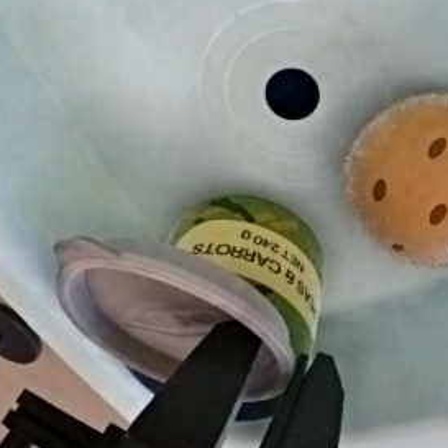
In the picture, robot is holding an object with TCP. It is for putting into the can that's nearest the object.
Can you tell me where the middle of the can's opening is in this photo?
[208, 372]

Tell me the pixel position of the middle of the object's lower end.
[181, 312]

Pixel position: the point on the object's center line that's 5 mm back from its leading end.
[174, 328]

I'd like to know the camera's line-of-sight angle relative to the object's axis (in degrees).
64°

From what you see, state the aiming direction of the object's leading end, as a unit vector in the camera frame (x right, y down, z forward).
[0.38, -0.72, 0.58]

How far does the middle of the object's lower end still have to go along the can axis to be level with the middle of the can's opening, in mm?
7 mm

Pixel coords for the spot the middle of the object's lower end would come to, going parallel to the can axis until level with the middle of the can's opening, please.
[189, 293]

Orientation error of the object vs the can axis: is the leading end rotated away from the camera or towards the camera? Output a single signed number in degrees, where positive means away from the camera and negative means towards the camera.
-13

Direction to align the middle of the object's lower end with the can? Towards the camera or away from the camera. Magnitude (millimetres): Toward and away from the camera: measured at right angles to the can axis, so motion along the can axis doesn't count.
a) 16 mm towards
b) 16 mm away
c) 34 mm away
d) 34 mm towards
c

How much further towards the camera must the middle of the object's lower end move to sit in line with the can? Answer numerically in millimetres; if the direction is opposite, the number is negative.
-34
